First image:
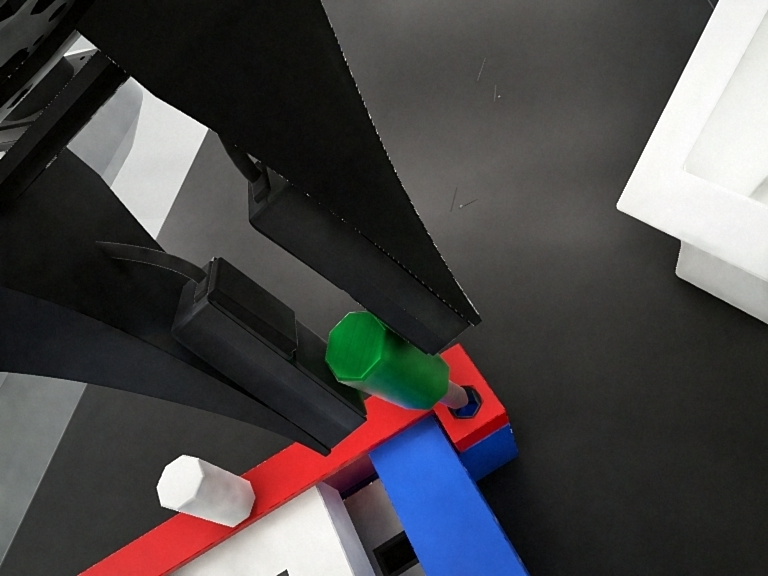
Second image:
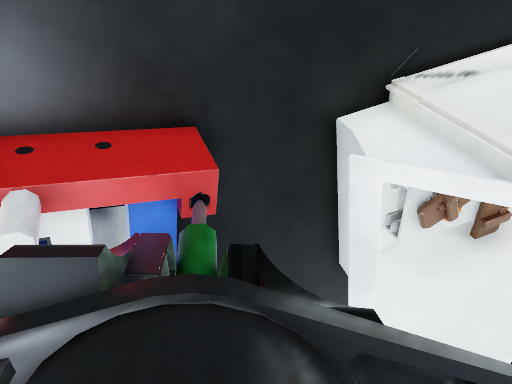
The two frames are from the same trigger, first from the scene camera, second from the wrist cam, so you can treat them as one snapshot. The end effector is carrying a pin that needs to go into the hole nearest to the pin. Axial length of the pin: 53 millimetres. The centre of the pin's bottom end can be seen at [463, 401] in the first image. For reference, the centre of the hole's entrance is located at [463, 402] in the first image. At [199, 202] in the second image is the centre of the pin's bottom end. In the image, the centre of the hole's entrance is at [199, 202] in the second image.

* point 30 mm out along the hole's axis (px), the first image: [441, 355]
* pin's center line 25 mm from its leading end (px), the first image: [420, 379]
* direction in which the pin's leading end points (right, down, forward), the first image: [0.51, 0.37, 0.77]
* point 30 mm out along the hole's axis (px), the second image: [218, 245]
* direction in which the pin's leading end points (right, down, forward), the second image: [-0.09, -0.54, 0.83]
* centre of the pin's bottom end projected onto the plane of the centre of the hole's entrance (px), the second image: [199, 201]
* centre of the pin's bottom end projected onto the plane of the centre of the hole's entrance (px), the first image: [463, 401]

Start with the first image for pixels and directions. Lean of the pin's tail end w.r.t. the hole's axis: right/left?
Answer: left

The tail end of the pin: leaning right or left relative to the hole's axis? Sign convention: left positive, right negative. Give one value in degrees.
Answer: 16

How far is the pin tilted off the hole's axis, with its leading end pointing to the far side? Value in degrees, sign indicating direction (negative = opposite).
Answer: 1
